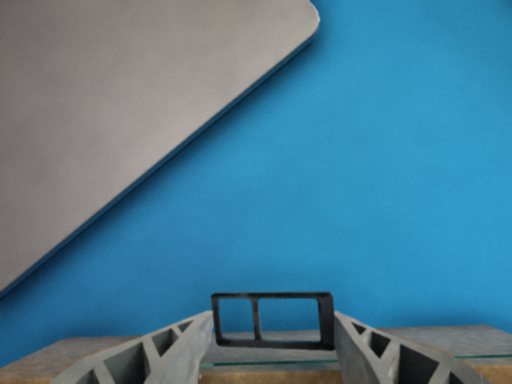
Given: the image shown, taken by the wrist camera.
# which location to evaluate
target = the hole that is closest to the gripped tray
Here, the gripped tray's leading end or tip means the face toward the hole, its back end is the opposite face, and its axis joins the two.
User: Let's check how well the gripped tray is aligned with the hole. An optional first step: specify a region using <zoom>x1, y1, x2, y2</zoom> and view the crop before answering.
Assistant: <zoom>160, 134, 410, 384</zoom>
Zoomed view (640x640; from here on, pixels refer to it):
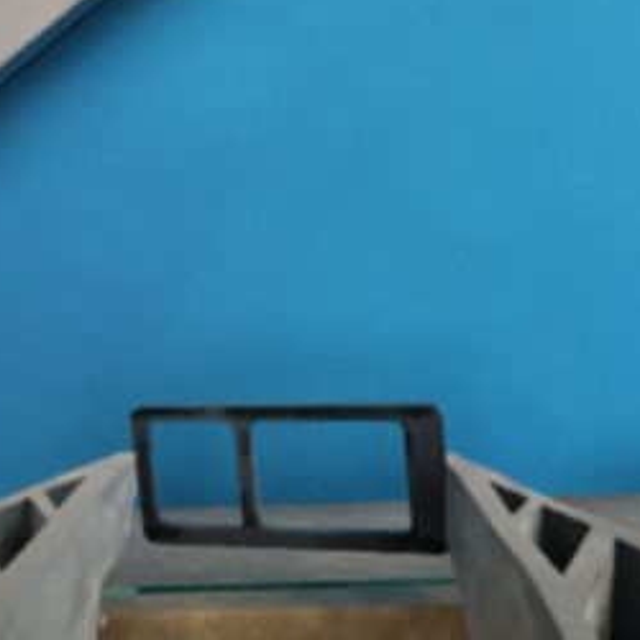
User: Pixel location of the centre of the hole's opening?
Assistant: (296, 585)
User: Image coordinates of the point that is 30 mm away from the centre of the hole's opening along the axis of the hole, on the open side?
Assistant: (284, 283)
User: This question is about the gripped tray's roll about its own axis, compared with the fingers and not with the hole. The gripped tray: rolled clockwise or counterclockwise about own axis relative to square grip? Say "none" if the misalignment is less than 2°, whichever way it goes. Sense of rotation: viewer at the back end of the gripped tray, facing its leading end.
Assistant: Clockwise
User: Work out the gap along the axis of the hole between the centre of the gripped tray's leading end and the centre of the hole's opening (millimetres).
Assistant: 4
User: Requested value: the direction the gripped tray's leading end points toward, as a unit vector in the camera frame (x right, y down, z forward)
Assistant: [0.05, 1.00, 0.06]
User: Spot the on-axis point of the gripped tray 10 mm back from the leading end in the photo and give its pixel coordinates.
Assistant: (290, 446)
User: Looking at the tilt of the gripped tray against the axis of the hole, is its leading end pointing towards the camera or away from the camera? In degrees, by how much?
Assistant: 10° away
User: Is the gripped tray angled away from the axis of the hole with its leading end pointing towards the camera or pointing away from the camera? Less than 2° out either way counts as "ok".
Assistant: Away
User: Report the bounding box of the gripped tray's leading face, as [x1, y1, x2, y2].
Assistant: [144, 538, 452, 555]
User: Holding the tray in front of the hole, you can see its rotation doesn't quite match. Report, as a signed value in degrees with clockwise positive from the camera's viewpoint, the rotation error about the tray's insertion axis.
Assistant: +11 degrees
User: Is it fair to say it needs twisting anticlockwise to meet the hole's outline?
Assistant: Yes
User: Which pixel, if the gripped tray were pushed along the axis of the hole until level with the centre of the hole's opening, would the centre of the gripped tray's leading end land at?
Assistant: (296, 592)
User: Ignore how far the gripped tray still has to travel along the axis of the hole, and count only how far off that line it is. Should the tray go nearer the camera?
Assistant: No
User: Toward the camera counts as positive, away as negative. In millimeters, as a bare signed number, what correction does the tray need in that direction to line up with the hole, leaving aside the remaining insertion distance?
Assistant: -3
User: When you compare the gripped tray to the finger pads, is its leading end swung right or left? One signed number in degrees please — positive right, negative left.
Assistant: 2
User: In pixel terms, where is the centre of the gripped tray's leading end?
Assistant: (294, 546)
